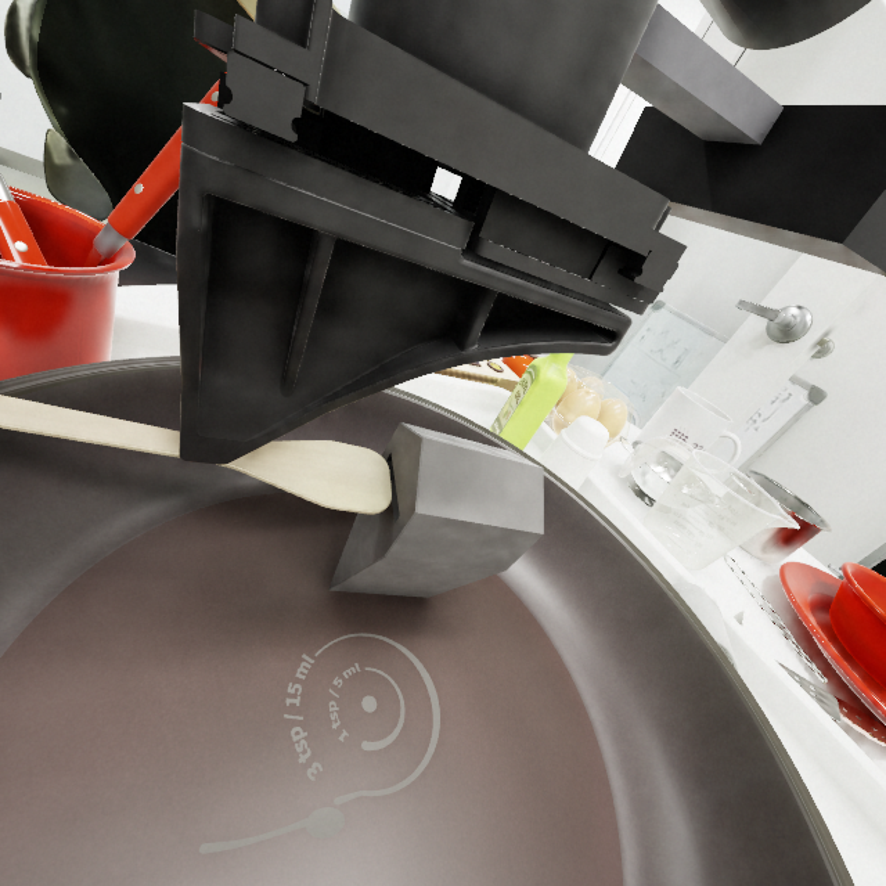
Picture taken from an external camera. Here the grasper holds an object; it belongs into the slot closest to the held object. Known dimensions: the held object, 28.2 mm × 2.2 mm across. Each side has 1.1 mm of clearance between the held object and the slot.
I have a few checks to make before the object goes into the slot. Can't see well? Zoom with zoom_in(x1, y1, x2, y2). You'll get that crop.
zoom_in(60, 280, 450, 670)
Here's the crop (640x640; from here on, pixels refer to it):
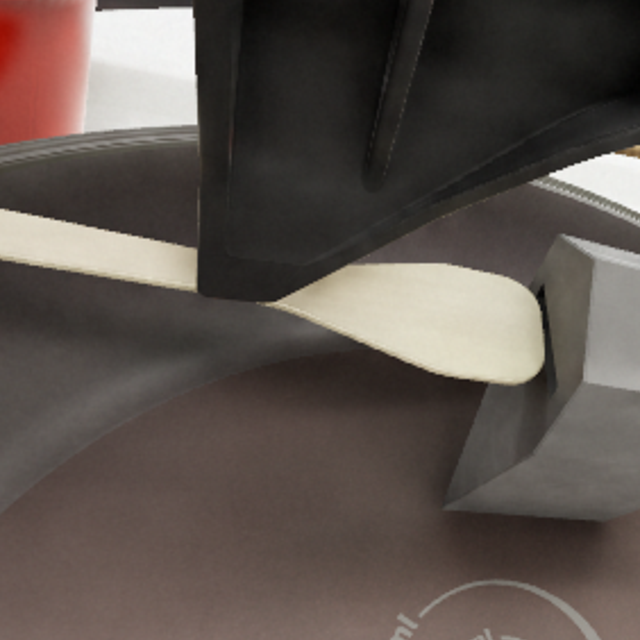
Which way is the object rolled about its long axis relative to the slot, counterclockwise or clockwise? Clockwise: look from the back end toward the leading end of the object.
Clockwise
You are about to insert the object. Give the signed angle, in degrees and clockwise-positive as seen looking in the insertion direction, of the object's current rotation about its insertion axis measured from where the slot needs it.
+4.5°
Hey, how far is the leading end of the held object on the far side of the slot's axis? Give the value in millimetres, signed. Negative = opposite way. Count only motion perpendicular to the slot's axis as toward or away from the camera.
+1
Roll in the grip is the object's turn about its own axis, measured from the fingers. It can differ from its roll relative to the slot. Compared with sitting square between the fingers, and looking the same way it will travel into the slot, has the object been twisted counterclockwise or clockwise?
clockwise
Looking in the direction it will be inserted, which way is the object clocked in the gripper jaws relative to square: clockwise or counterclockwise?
Clockwise
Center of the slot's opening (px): (546, 337)
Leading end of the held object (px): (542, 334)
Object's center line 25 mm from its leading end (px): (428, 313)
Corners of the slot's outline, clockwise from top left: (543, 282), (557, 387), (549, 400), (536, 295)
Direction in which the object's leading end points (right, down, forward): [0.87, 0.21, 0.44]
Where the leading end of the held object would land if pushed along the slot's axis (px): (545, 335)
